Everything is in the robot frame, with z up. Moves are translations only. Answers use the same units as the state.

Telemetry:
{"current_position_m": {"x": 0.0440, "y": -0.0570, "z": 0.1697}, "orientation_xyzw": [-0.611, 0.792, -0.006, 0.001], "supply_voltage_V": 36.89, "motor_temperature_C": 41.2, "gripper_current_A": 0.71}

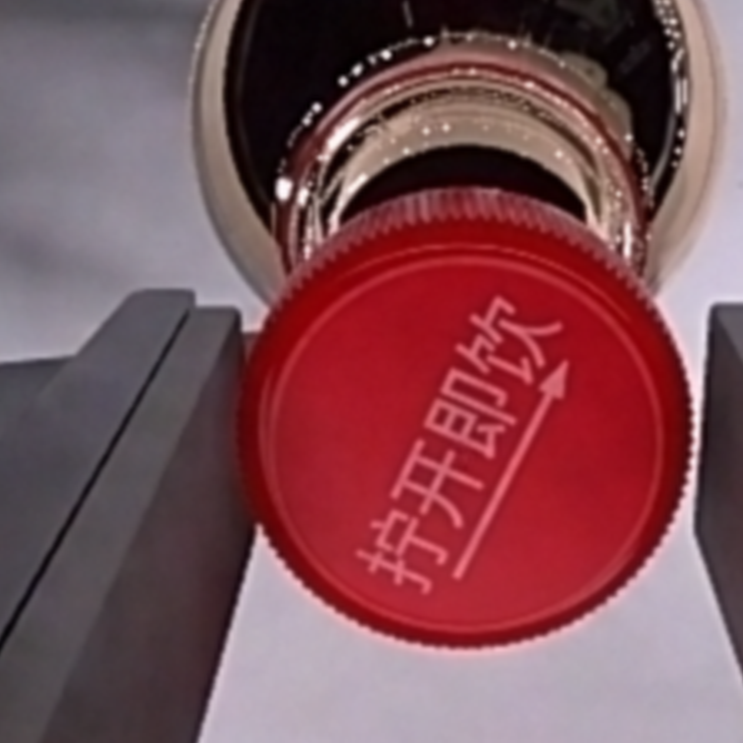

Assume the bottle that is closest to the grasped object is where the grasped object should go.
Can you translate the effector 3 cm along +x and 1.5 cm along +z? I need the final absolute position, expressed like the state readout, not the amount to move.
{"x": 0.0740, "y": -0.0570, "z": 0.1847}
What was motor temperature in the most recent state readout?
41.2 C
